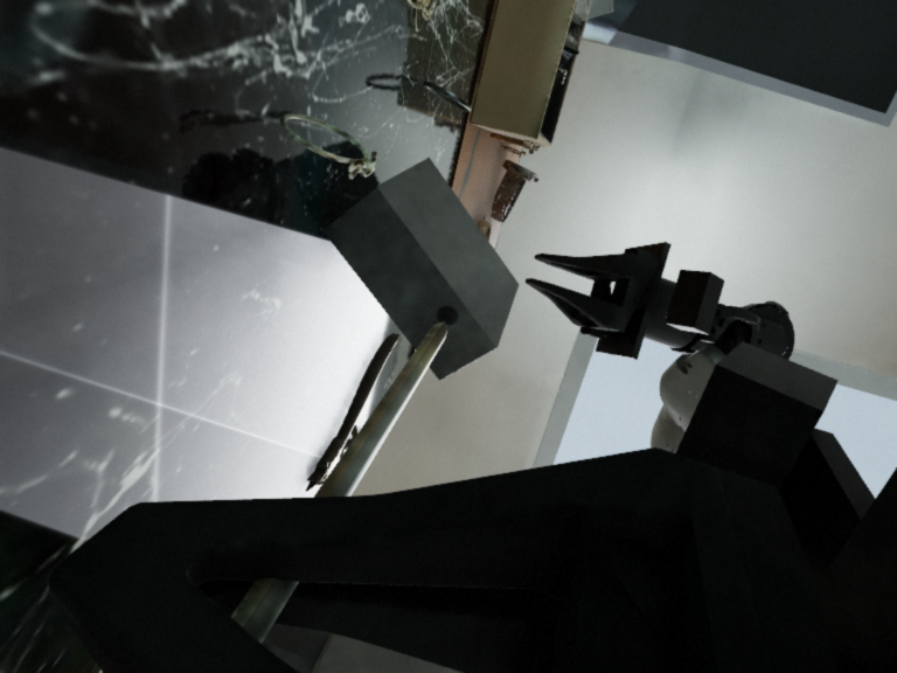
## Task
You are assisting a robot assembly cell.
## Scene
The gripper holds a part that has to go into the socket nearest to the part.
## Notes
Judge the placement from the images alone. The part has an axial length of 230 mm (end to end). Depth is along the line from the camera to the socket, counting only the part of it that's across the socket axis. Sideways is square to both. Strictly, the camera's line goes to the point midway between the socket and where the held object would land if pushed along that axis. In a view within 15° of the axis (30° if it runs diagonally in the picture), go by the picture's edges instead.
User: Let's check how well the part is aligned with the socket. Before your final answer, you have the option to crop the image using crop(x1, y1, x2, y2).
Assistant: crop(380, 260, 500, 380)
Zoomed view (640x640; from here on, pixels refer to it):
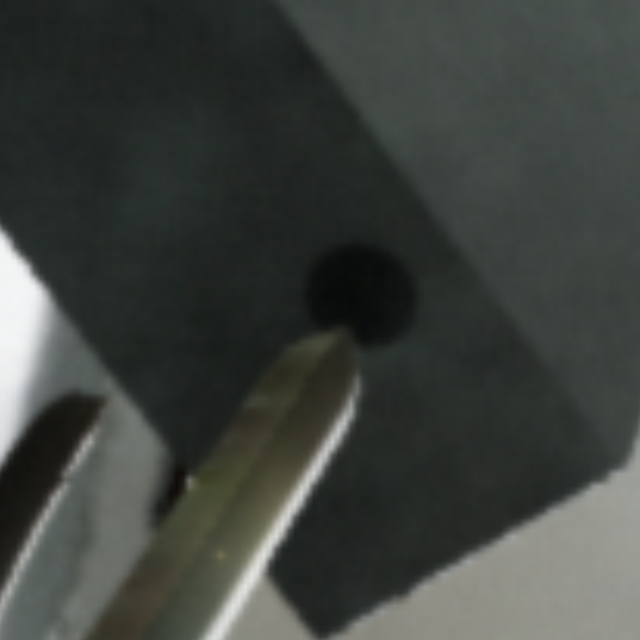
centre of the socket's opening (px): (361, 296)
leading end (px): (345, 335)
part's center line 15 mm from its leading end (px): (280, 441)
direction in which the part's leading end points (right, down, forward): [0.21, -0.37, 0.90]
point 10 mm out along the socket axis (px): (317, 371)
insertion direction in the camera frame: [0.22, -0.42, 0.88]
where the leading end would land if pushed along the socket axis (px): (352, 323)
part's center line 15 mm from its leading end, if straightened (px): (276, 454)
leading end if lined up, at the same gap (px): (353, 309)
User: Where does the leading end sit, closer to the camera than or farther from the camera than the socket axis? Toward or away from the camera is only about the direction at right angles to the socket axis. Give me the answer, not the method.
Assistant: farther
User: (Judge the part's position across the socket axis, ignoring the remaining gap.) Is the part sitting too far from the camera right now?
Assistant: Yes
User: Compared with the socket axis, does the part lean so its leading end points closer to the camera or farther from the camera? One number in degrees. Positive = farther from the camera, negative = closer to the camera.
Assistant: +3
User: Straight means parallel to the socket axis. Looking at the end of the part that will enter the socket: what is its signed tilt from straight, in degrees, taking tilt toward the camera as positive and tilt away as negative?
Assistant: -3°
